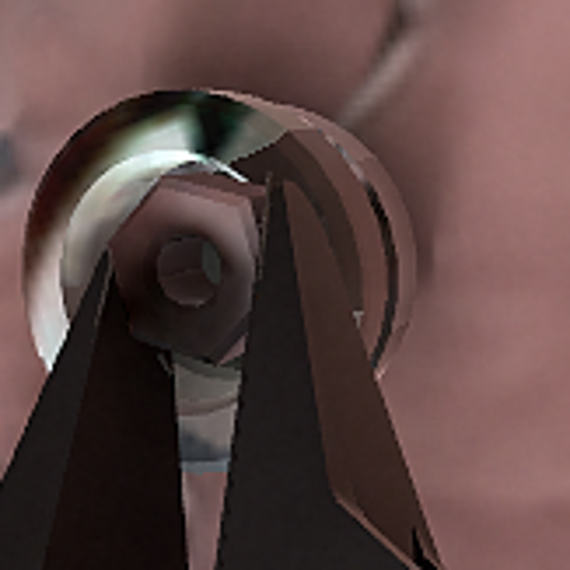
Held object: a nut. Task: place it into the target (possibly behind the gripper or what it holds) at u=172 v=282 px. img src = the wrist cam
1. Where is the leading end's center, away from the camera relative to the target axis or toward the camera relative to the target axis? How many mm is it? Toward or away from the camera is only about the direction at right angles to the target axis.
9.9 mm toward

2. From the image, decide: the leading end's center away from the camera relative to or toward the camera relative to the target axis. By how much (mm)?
9.9 mm toward

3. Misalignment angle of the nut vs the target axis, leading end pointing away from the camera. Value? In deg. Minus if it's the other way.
0
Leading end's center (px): [234, 257]
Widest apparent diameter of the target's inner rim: 261 px
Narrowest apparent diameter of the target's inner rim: 225 px
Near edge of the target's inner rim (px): [286, 247]
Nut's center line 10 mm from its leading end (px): [183, 270]
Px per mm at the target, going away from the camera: 8.9
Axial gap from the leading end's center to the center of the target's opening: 5.4 mm
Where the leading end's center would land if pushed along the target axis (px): [258, 249]
